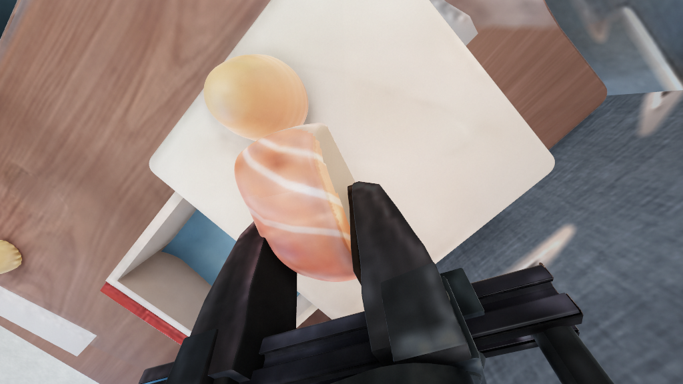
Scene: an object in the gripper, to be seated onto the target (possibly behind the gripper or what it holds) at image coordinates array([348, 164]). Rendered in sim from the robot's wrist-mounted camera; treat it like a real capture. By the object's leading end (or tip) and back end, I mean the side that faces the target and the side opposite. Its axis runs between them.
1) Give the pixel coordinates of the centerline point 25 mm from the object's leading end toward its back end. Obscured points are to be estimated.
(301, 240)
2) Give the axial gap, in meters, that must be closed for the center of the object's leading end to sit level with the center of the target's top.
Unclear when looking along the axis: roughly 0.022 to 0.035 m. A look from the side would help.
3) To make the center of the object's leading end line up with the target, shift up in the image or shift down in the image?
up
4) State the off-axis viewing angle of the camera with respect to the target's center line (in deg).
10°
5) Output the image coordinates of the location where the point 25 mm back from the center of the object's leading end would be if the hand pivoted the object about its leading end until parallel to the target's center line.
(311, 212)
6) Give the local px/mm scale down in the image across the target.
2.0
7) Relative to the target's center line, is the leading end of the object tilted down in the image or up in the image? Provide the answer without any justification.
up
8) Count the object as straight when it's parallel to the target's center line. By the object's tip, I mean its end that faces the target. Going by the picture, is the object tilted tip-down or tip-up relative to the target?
tip-up
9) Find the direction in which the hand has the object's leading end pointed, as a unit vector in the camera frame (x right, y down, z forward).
[0.17, -0.64, 0.75]
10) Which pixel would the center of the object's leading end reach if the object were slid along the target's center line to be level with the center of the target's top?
(326, 171)
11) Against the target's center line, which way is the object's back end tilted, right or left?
left
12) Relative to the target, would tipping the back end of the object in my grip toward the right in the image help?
Yes
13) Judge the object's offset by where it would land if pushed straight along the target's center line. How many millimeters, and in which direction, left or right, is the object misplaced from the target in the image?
11 mm, left
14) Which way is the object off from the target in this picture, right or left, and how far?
Left, 11 mm
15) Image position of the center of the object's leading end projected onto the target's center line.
(348, 180)
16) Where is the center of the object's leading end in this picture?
(320, 188)
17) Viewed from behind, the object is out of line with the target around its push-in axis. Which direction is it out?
Clockwise
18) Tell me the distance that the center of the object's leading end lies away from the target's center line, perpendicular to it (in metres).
0.011 m
